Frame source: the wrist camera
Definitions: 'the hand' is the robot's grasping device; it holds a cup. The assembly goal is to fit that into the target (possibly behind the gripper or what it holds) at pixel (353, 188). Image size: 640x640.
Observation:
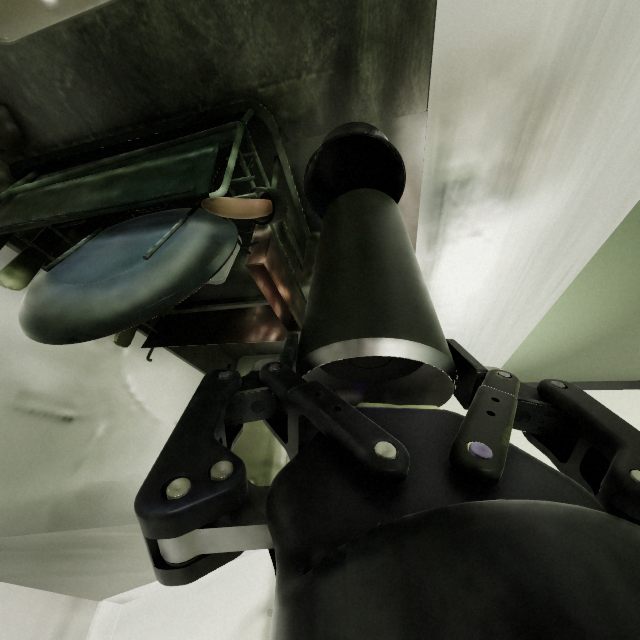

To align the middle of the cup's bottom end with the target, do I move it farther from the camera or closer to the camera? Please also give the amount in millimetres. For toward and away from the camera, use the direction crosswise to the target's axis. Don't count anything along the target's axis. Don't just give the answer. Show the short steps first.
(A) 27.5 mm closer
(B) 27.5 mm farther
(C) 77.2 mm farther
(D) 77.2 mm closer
Leading end at (361, 228), target at (353, 188)
Gap along the axis ≈ 18.0 mm
Pushed straight in, it lands at (360, 215)
Its miss has a component of 27.8 px farther from the camera
Scale that way ≈ 1.01 px/mm
Offset = 27.8 / 1.01 = 27.5 mm
Final answer: A

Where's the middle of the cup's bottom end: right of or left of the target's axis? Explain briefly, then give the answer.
Leading end at (361, 228), target at (353, 188)
Gap along the axis ≈ 18.0 mm
Pushed straight in, it lands at (360, 215)
Its miss has a component of 6.8 px right
Scale that way ≈ 1.13 px/mm
Offset = 6.8 / 1.13 = 6.0 mm
Final answer: right

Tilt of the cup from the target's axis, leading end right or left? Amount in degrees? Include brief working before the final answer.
Leading end at (361, 228)
50 mm back along its center line: (363, 263)
If it were straight, that would be at (362, 268)
The difference has a component of 1.3 px right
At about 1.28 px/mm, that's 1.3 / 1.28 = 1.0 mm
Its tail end leans asin(1.0 / 50) = 1° that way, so its leading end points left
Final answer: left, 1°

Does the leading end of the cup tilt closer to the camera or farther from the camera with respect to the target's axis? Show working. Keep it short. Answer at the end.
Leading end at (361, 228)
50 mm back along its center line: (363, 263)
If it were straight, that would be at (362, 268)
The difference has a component of 5.5 px closer to the camera
At about 0.9 px/mm, that's 5.5 / 0.9 = 6.1 mm
Its tail end leans asin(6.1 / 50) = 7° that way, so its leading end points farther from the camera
Final answer: farther

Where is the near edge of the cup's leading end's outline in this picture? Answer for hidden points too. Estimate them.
(360, 188)

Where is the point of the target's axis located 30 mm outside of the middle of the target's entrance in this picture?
(353, 209)
